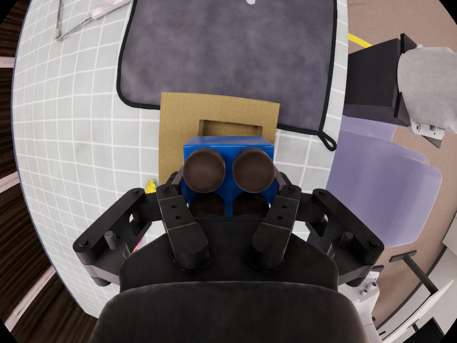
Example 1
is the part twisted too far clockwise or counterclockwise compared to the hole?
counterclockwise

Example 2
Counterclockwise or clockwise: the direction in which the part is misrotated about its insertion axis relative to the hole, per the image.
counterclockwise

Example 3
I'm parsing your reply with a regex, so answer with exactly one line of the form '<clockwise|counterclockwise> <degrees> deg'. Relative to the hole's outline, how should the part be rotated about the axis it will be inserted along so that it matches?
clockwise 6.2 deg

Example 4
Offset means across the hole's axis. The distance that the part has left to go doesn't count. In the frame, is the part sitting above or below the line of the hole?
Below

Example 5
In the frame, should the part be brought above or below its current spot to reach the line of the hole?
Above

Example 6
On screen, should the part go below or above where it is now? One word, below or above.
above
